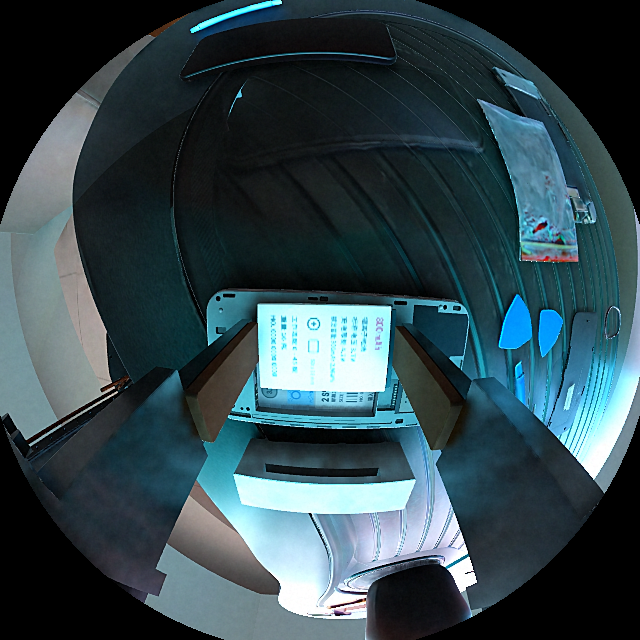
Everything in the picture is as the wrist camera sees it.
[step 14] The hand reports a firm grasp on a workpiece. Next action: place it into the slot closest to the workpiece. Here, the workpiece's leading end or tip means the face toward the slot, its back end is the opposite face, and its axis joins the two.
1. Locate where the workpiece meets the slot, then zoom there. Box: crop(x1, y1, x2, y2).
crop(210, 190, 510, 490)
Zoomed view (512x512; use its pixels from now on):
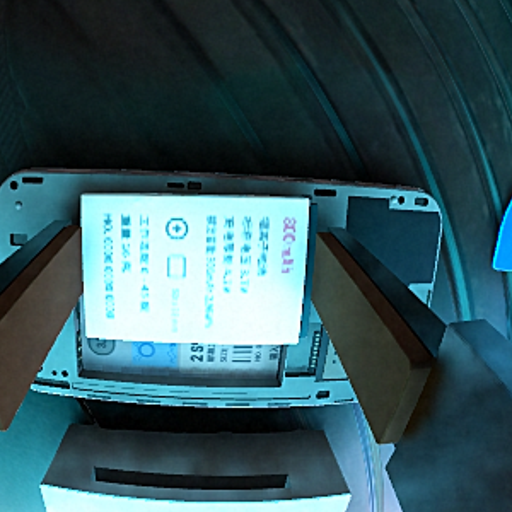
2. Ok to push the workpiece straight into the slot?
No. Move the workpiece 0.5 mm to the right and 7.4 mm toward the viewer. Then guide it straight in.
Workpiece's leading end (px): (195, 339)
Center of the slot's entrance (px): (190, 482)
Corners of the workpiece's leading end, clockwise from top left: (90, 330), (301, 336), (305, 343), (85, 337)
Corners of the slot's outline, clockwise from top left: (93, 466), (288, 473), (291, 487), (89, 480)
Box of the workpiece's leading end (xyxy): [85, 330, 305, 343]
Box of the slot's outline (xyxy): [89, 466, 291, 487]
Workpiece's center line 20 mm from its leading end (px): (197, 255)
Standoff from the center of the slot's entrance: 39.2 mm
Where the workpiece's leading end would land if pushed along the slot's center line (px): (189, 463)
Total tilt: 2°
